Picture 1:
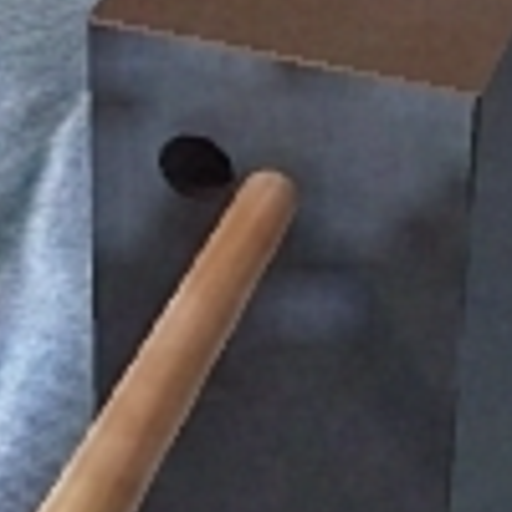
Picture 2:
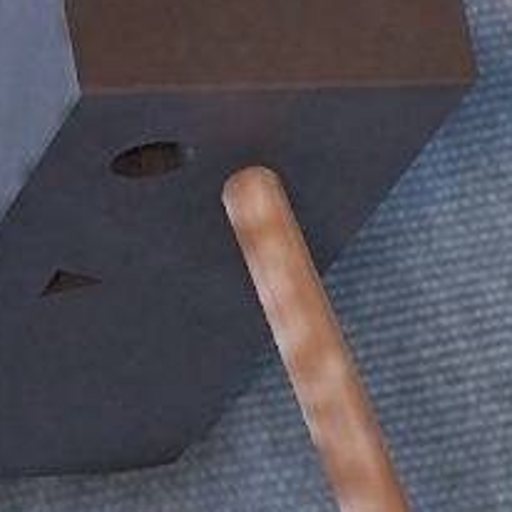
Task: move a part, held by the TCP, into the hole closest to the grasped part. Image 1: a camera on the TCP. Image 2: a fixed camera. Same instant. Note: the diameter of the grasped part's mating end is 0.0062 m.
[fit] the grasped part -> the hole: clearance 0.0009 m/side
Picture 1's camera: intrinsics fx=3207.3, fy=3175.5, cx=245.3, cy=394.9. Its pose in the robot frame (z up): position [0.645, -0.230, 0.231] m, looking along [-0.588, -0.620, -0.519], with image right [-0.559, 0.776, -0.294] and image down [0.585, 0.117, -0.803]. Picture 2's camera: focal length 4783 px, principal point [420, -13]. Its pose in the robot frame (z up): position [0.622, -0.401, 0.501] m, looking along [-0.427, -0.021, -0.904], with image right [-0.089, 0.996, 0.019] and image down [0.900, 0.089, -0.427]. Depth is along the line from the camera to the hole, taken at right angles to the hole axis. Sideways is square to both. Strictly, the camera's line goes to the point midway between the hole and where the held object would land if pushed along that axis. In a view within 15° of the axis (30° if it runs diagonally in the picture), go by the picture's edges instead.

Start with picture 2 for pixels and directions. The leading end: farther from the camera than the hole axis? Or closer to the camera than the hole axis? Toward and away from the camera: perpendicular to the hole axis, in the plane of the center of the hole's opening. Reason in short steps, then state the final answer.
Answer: Picture 2: leading end at [246, 177], hole at [151, 160]
Picture 1: leading end at [273, 192], hole at [196, 168]
Let g be the gap along the axis, d the offset away from picture 2's camera, and s the offset to the right in picture 2
s ≈ 8.6 mm
In picture 2 it looks 3.3 mm out along the axis: 0.92 g + 0.39 d = 3.3
In picture 1 it looks 7.6 mm across the axis (right is positive): 0.73 d + 0.68 s = 7.6
Solving: g = 2.6 mm, d = 2.4 mm
=> farther
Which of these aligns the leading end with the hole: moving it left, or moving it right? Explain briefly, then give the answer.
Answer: Leading end at [246, 177], hole at [151, 160]
Gap along the axis ≈ 2.6 mm
Pushed straight in, it lands at [242, 153]
Its miss has a component of 90.5 px right
Scale that way ≈ 10.57 px/mm
Offset = 90.5 / 10.57 = 8.6 mm
=> left
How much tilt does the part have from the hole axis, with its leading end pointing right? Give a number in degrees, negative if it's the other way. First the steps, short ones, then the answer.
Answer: Leading end at [246, 177]
30 mm back along its center line: [348, 439]
If it were straight, that would be at [304, 472]
The difference has a component of 49.1 px right
At about 10.89 px/mm, that's 49.1 / 10.89 = 4.5 mm
Its back end leans asin(4.5 / 30) = 9° that way, so its leading end points left
=> -9
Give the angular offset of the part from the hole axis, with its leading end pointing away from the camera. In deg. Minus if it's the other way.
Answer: 9
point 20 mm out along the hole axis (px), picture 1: [126, 281]
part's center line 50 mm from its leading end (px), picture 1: [140, 421]
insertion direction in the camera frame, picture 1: [0.32, -0.59, 0.74]
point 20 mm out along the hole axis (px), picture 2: [187, 355]
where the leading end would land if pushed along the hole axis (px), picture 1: [281, 178]
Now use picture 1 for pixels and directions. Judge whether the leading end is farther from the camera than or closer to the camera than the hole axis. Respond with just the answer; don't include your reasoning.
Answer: closer
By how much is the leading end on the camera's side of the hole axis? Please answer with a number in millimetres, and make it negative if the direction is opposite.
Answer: 4.4
